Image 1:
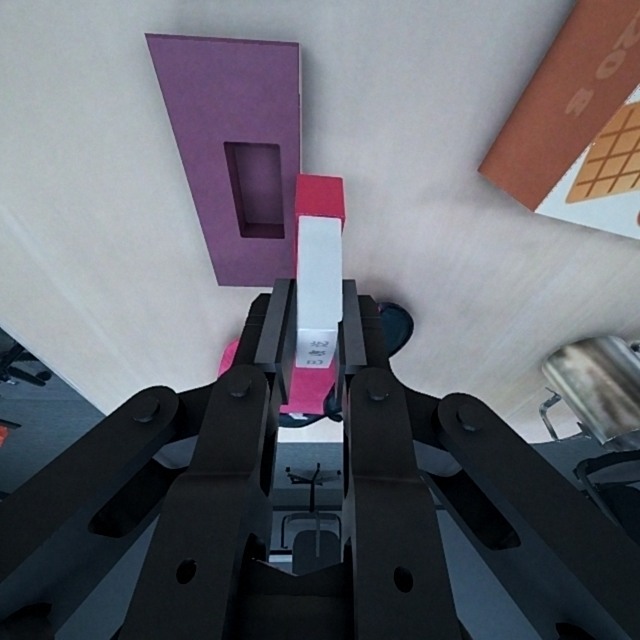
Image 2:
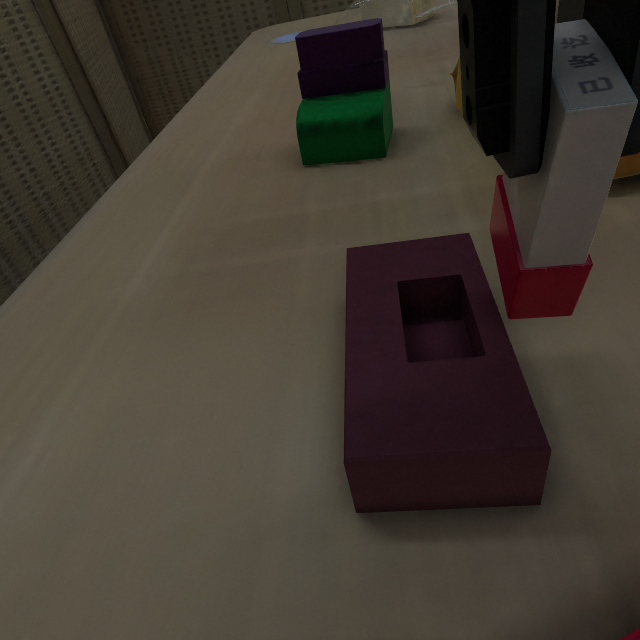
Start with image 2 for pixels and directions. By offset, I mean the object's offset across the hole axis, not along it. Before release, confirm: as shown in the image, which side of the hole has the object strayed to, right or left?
Right
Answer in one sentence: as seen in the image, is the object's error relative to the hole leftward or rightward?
Its error is rightward.
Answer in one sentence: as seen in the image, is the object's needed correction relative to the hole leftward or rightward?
Its needed correction is leftward.
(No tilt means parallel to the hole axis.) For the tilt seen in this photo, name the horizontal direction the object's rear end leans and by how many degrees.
Right, 3°
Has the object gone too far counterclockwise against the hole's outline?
No
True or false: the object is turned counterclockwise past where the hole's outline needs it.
False
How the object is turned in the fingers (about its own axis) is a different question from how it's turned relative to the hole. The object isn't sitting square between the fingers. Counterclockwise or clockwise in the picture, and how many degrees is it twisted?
Clockwise, 6°
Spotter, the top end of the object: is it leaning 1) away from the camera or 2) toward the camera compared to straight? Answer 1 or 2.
2
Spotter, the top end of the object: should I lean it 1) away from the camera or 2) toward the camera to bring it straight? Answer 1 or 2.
1
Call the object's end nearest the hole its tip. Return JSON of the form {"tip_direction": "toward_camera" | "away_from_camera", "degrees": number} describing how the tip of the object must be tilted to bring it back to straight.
{"tip_direction": "toward_camera", "degrees": 15}
